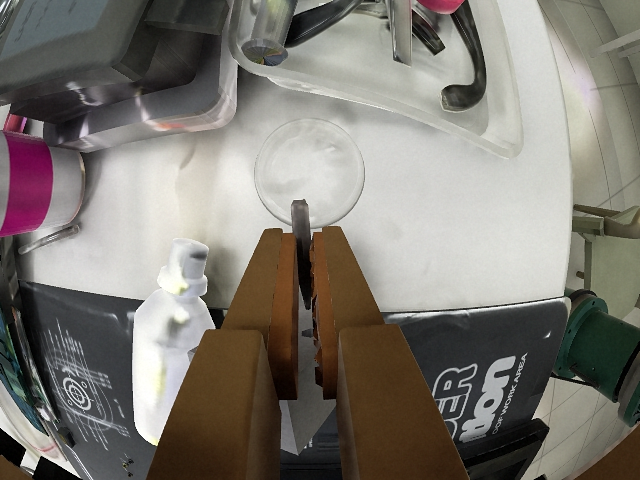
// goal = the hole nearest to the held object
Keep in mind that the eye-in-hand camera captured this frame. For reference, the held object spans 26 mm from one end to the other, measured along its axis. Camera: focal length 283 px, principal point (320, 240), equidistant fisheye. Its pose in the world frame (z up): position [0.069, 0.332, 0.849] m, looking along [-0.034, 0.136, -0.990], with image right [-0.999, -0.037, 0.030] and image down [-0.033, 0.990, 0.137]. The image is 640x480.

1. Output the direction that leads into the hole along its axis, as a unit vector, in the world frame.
[-0.12, 0.99, 0.00]
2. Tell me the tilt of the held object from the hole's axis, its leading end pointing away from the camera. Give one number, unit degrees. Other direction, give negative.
+5
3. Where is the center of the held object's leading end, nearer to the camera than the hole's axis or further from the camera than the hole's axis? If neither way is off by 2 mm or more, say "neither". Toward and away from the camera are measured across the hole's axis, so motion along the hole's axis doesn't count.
nearer
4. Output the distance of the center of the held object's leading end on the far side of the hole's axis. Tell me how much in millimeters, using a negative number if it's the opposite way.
-5
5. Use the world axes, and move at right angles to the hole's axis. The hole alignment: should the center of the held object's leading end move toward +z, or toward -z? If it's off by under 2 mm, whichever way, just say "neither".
-z
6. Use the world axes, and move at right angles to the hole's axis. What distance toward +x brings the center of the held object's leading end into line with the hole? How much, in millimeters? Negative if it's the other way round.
0
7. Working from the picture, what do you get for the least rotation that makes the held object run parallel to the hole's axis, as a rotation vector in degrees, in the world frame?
[5, 1, 1]
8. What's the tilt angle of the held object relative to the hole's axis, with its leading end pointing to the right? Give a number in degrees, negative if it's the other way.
-1
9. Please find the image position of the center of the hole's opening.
(310, 332)
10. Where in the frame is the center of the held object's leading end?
(308, 308)
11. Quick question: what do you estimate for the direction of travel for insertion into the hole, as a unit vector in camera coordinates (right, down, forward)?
[0.08, 0.99, 0.14]
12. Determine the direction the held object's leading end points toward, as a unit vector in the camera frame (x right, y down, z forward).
[0.06, 0.97, 0.23]
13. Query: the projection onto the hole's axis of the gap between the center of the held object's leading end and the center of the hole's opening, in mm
9
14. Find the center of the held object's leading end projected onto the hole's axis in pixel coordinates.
(307, 301)
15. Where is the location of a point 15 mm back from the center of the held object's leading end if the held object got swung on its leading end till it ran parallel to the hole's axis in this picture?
(302, 248)
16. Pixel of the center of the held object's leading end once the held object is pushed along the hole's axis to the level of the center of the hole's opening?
(311, 342)
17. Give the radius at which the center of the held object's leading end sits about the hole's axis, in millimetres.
5
